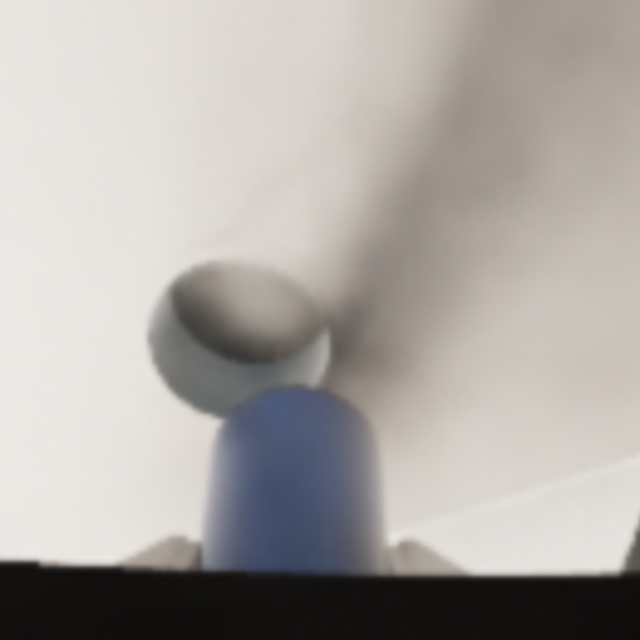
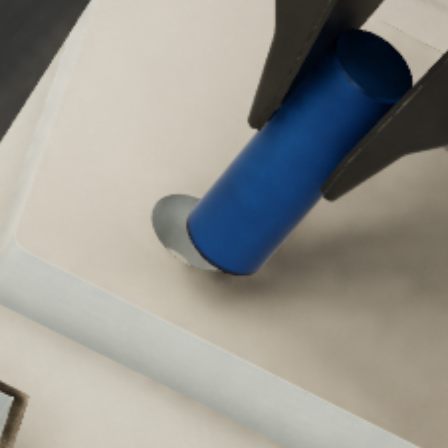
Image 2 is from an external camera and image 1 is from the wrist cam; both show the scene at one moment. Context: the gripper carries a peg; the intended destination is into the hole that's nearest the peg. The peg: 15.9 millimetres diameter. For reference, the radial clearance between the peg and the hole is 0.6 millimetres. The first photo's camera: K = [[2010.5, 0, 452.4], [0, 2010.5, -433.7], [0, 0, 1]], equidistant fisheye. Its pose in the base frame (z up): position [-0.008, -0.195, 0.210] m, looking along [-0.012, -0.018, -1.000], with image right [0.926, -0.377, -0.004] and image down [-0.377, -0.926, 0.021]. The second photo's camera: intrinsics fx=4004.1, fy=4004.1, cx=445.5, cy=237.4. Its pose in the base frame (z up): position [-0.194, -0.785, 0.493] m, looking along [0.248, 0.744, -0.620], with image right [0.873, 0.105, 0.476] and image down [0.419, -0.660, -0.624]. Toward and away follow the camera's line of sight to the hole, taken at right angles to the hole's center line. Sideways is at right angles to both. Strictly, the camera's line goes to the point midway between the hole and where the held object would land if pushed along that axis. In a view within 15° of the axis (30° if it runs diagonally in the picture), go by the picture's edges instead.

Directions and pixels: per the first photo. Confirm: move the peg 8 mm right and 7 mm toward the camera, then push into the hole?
No. That move goes the wrong way. Swing the peg's tail end 3° left, pivoting on its leading end. Shift the peg 8 mm left and 7 mm toward the camera. Then guide it straight in.
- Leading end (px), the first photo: (296, 460)
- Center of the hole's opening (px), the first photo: (238, 341)
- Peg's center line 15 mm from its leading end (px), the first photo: (294, 533)
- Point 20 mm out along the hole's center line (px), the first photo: (213, 430)
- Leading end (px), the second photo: (224, 241)
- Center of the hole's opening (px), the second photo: (196, 231)
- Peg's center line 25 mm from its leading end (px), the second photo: (297, 155)
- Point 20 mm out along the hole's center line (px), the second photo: (246, 159)
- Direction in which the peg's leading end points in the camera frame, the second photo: [-0.53, 0.59, 0.61]
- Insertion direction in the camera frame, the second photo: [-0.48, 0.62, 0.62]
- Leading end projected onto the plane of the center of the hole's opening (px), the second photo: (201, 274)
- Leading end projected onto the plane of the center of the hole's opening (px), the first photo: (304, 417)
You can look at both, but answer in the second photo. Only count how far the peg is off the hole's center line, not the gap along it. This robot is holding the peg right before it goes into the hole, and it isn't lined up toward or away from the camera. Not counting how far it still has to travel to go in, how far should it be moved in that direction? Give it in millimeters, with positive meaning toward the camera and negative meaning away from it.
-9 mm
